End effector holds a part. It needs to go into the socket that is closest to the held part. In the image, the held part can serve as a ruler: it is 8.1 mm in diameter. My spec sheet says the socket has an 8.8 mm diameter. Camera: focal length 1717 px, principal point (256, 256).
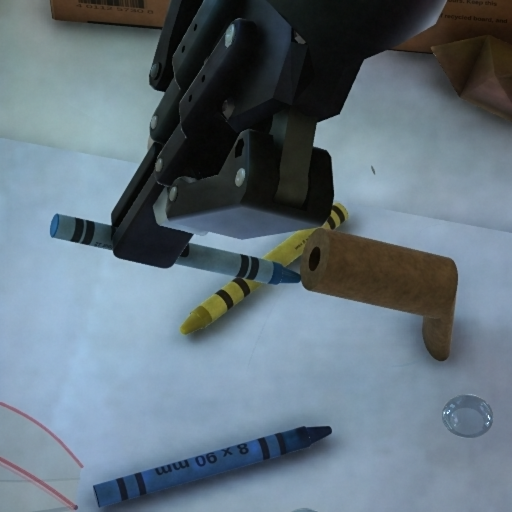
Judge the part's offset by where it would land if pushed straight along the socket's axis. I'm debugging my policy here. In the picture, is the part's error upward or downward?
Downward

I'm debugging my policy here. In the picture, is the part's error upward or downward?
Downward

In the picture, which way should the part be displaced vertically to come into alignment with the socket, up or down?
Up

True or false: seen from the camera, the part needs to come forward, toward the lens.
True
